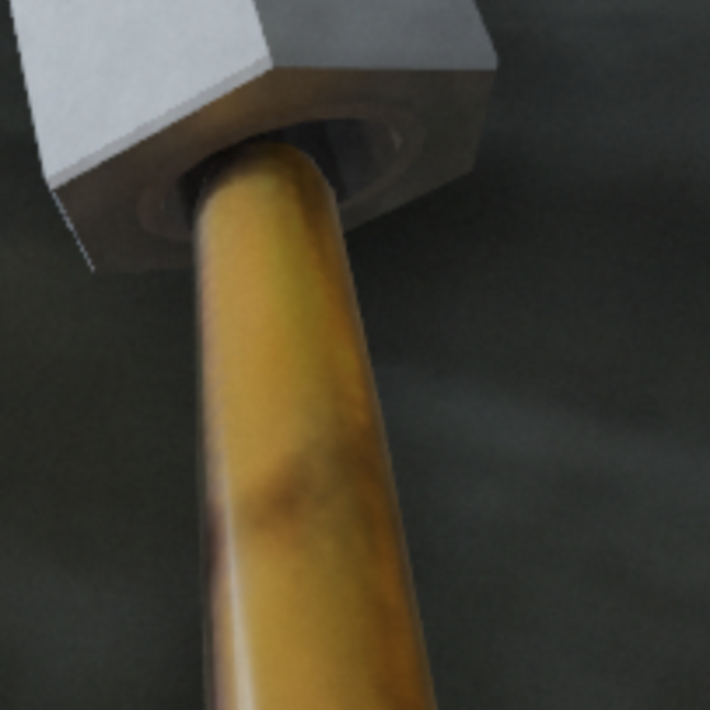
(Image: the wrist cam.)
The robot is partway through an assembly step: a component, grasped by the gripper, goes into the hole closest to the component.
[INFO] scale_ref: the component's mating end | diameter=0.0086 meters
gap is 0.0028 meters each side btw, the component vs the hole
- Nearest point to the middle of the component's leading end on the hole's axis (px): (289,199)
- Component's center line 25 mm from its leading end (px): (315,657)
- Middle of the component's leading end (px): (261,180)
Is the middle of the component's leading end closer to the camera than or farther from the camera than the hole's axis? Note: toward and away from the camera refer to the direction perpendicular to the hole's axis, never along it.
Closer
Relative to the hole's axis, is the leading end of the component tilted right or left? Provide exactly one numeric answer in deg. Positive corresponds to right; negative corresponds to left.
7
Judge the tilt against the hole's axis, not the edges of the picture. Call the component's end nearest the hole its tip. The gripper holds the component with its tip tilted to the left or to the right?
The tip is tilted to the right.
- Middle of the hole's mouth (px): (283,179)
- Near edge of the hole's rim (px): (269,129)
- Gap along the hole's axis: 1 mm
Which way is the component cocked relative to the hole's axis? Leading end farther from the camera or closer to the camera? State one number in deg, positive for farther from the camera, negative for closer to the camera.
19
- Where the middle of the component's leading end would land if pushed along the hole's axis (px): (255,159)
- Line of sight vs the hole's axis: 68 deg
